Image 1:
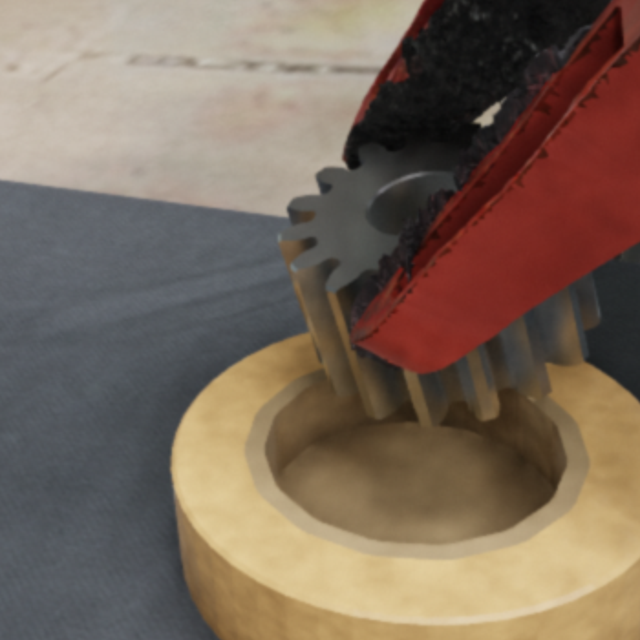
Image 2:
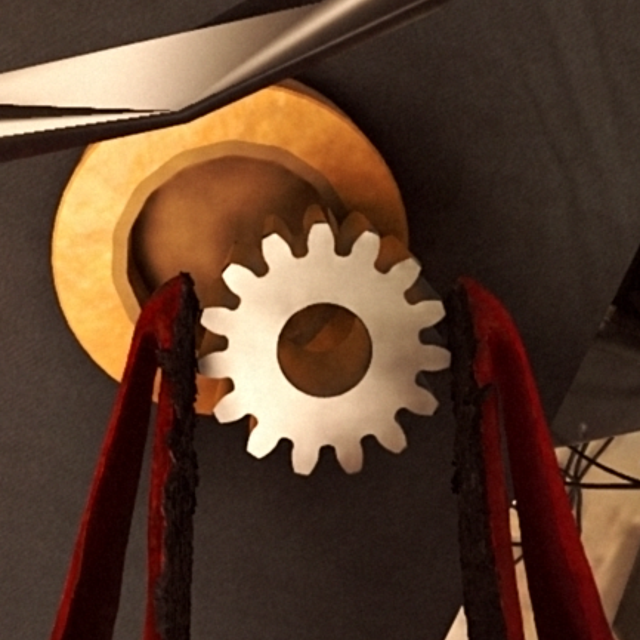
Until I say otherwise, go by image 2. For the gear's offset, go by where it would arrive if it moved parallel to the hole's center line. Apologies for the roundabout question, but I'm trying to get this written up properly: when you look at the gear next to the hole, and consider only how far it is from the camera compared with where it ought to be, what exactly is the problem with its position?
It's too far from the camera

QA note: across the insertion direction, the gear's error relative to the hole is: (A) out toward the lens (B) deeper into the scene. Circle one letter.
B

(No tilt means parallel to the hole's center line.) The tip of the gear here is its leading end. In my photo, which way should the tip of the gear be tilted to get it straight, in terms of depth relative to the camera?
Toward the camera

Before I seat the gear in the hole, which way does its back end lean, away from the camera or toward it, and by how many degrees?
Toward the camera, by 14 degrees.

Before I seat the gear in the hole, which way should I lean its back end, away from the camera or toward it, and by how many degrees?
Away from the camera, by 14 degrees.

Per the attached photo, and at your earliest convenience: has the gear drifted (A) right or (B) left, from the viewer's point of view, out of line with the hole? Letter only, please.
A

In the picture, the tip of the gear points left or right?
right

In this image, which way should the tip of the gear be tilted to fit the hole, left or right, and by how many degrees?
Left, 3 degrees
